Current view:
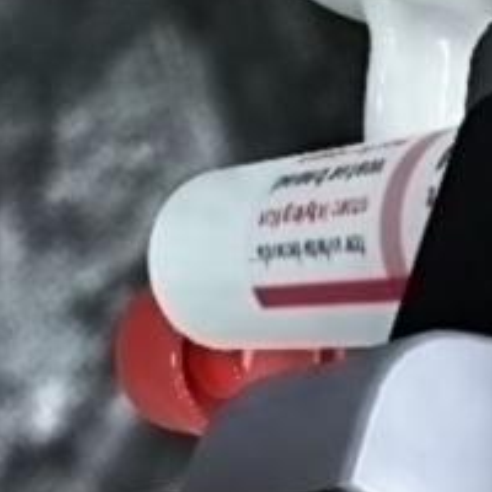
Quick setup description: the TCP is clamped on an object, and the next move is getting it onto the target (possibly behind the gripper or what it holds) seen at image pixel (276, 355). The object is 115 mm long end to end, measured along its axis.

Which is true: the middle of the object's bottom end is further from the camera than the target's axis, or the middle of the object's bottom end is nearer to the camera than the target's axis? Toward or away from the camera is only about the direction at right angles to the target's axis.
Nearer

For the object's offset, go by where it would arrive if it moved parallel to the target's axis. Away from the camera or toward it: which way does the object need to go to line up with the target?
away

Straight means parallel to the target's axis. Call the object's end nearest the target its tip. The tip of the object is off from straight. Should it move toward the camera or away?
away

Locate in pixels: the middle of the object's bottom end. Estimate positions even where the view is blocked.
x=222, y=259

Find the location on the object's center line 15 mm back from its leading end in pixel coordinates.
x=304, y=251

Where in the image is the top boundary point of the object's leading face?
x=223, y=170

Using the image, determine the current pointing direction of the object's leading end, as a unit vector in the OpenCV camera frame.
[-0.54, 0.25, 0.80]

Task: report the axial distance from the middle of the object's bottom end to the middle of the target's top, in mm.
2

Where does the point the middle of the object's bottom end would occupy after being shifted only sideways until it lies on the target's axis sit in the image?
x=283, y=355

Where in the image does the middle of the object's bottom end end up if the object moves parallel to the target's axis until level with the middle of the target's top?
x=216, y=259
